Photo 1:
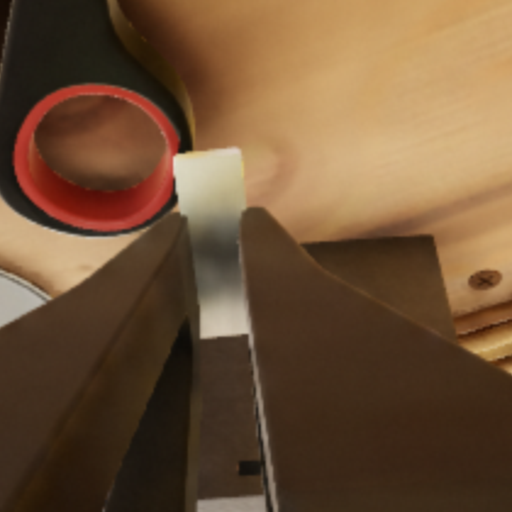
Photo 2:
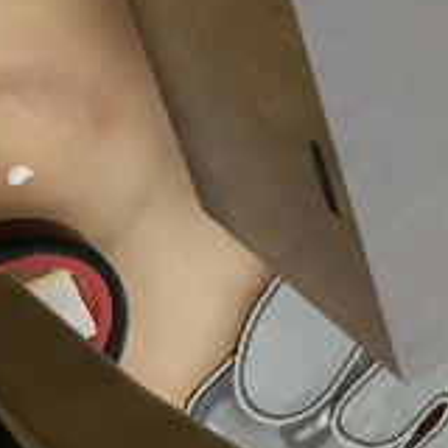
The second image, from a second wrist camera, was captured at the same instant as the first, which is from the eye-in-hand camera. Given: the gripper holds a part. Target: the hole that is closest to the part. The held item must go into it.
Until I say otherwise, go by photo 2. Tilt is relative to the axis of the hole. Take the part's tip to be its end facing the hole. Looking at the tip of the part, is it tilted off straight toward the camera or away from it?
Toward

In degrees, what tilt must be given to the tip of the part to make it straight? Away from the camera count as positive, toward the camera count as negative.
+12°

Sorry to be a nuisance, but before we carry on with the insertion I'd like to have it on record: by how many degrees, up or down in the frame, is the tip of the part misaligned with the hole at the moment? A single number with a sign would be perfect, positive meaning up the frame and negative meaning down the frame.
-6°

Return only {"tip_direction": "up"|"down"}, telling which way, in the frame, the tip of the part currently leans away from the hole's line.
{"tip_direction": "down"}

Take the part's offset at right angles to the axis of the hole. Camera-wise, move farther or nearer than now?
Nearer

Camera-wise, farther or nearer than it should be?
Farther
